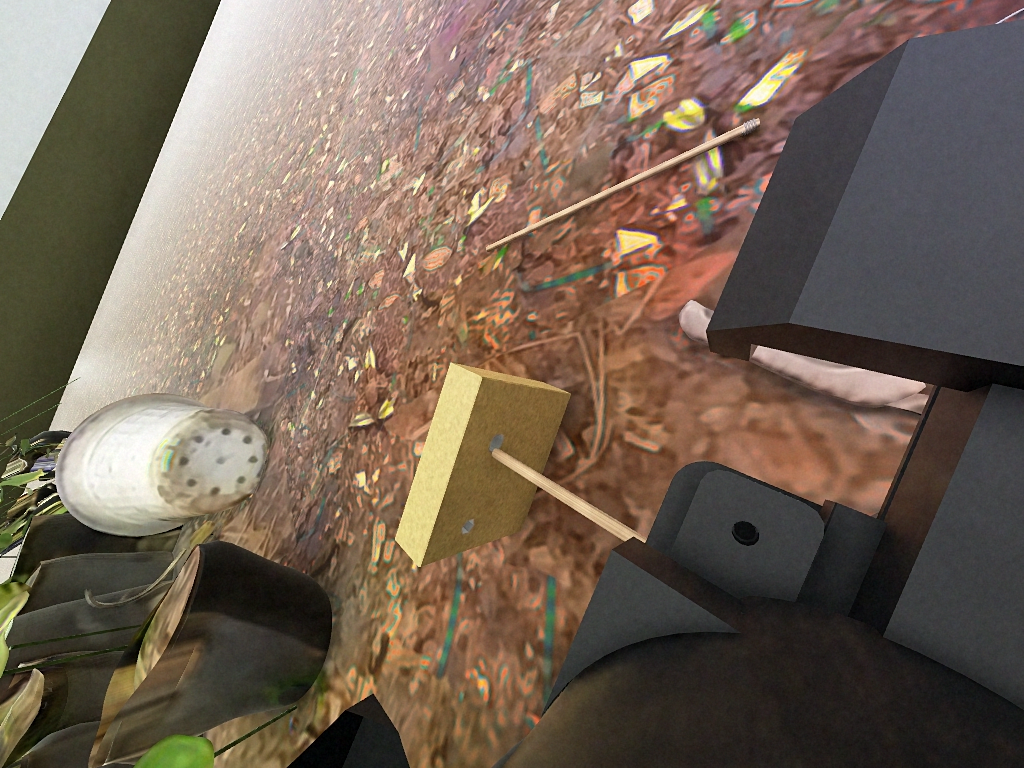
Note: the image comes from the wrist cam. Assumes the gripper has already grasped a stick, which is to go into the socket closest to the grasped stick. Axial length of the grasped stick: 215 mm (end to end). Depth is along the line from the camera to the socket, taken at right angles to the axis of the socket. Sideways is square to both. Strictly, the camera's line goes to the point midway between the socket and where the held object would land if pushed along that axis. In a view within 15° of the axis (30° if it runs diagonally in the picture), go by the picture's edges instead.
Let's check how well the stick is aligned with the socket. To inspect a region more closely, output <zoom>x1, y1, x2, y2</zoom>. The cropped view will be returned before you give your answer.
<zoom>460, 400, 560, 500</zoom>
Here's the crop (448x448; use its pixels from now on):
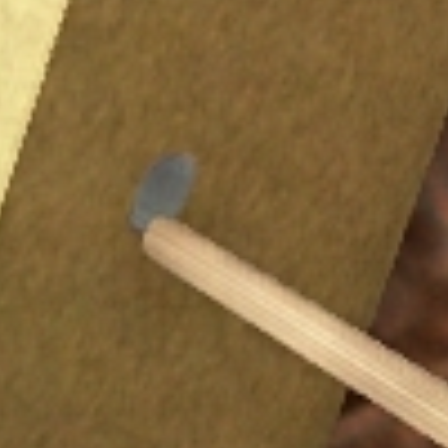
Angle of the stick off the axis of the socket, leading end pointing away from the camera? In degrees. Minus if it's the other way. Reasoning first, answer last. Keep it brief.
If it were straight, the stick would be seen about 55° from end-on
It's seen about 54° from end-on
Its tail end leans 55 - 54 = 1° toward the camera, so its leading end points away from the camera
=> 1
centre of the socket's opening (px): [162, 194]
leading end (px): [155, 234]
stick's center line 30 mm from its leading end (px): [355, 358]
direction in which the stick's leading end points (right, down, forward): [-0.72, -0.31, 0.62]
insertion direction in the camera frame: [-0.72, -0.32, 0.62]
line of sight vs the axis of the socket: 54°
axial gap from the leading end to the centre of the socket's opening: 3.8 mm
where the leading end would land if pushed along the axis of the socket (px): [132, 219]
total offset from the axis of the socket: 5.0 mm
